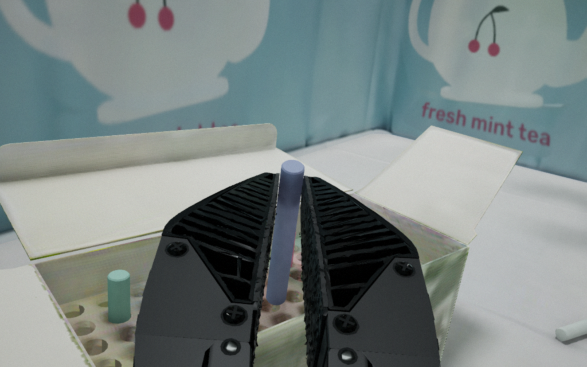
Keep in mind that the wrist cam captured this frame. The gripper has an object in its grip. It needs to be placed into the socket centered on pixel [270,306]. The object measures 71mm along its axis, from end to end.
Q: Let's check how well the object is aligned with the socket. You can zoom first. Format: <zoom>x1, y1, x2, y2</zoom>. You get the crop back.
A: <zoom>220, 220, 320, 320</zoom>
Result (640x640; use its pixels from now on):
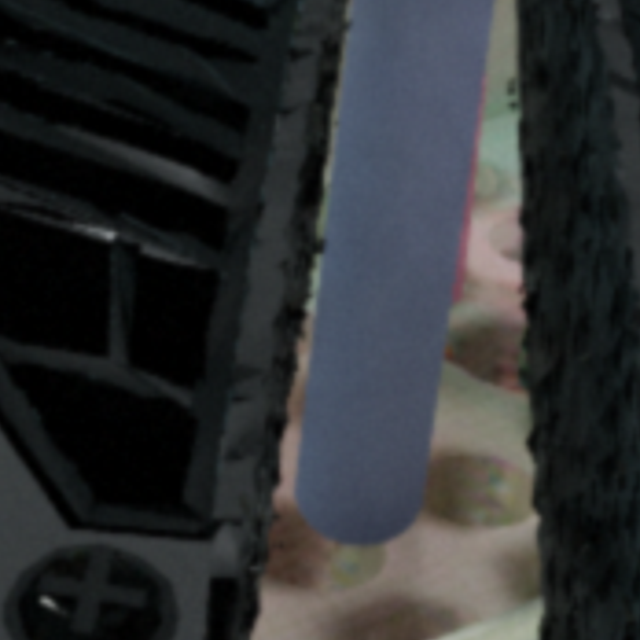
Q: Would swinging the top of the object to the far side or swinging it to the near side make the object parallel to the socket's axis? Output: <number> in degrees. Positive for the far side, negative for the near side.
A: +20
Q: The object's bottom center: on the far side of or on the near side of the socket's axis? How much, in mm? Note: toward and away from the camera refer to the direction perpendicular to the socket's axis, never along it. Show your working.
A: Bottom at (358, 492), socket at (320, 550)
Gap along the axis ≈ 2.2 mm
Pushed straight in, it lands at (355, 521)
Its miss has a component of 33.2 px to the far side
Scale that way ≈ 8.65 px/mm
Offset = 33.2 / 8.65 = 3.8 mm
Answer: 3.8 mm to the far side
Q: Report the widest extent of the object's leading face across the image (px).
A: 128
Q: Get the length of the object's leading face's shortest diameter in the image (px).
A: 104
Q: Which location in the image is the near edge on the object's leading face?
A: (353, 546)
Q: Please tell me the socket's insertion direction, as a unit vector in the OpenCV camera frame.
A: [-0.10, 0.94, 0.33]
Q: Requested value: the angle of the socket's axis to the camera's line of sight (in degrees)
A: 56
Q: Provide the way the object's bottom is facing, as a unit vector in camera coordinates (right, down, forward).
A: [-0.10, 0.77, 0.63]
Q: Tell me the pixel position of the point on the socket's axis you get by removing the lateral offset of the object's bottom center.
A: (323, 521)
